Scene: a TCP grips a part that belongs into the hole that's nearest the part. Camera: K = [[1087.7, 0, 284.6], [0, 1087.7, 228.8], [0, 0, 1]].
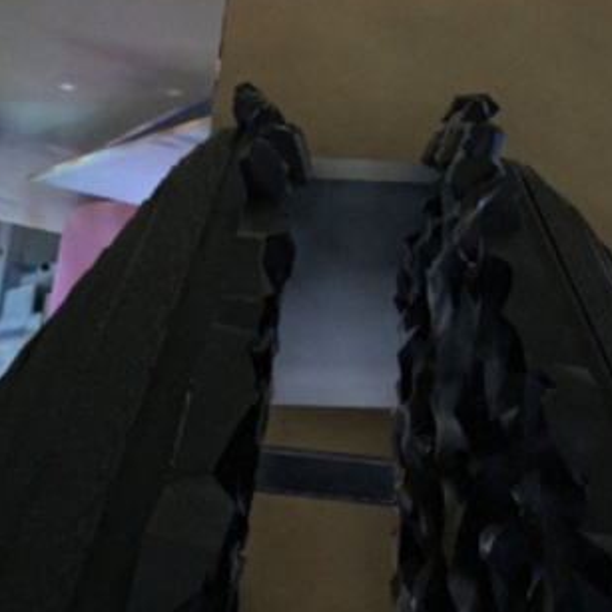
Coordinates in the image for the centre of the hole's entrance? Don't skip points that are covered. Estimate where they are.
(327, 475)
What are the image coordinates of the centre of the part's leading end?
(317, 398)
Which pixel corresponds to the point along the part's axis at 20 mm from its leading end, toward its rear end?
(345, 271)
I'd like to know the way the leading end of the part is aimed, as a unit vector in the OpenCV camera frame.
[-0.06, 0.53, 0.85]
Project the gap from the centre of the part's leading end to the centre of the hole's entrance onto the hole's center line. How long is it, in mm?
Unclear when looking along the axis: probably 12 to 23 mm. A look from the side would help.
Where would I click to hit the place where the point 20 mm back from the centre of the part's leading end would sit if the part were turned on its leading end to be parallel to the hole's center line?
(327, 373)
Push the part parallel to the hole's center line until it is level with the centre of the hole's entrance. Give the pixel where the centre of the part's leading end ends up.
(313, 410)
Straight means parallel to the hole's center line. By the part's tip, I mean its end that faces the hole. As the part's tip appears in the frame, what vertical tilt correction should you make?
Tip tilted up
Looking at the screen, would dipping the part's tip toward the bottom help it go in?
No
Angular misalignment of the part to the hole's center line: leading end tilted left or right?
left
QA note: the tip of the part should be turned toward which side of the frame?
Right
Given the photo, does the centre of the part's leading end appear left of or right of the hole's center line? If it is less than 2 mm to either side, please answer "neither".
neither
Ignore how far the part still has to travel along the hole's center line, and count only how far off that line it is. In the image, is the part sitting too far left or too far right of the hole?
Left
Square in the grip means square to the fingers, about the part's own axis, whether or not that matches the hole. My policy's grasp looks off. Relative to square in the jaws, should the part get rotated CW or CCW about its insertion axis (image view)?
CW
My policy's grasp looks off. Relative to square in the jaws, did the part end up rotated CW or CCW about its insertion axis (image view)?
CCW
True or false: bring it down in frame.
True
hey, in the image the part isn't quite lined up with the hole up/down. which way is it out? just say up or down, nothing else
up
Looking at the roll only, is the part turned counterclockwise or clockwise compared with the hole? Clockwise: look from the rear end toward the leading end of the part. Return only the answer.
counterclockwise
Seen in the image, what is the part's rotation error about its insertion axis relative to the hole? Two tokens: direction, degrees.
anticlockwise 5
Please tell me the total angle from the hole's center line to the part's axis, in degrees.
19
